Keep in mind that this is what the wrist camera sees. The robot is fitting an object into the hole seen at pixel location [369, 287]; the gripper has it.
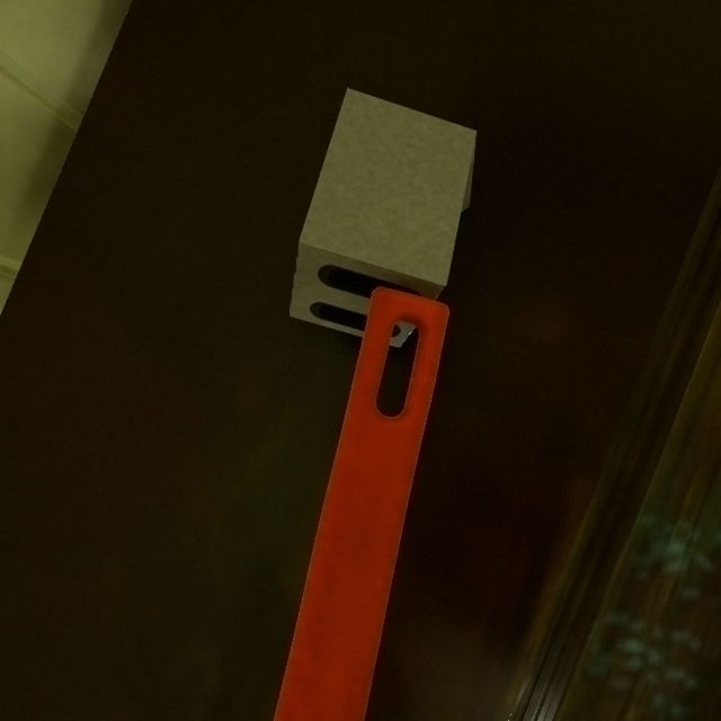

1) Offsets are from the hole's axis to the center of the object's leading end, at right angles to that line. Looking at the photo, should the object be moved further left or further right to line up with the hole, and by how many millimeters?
Further left, 11.9 mm
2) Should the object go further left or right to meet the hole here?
left
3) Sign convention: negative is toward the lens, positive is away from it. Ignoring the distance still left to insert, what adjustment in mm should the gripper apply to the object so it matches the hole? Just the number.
8.1
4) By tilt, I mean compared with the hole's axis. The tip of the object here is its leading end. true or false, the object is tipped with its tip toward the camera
true
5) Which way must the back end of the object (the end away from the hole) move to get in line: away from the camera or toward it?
Toward it
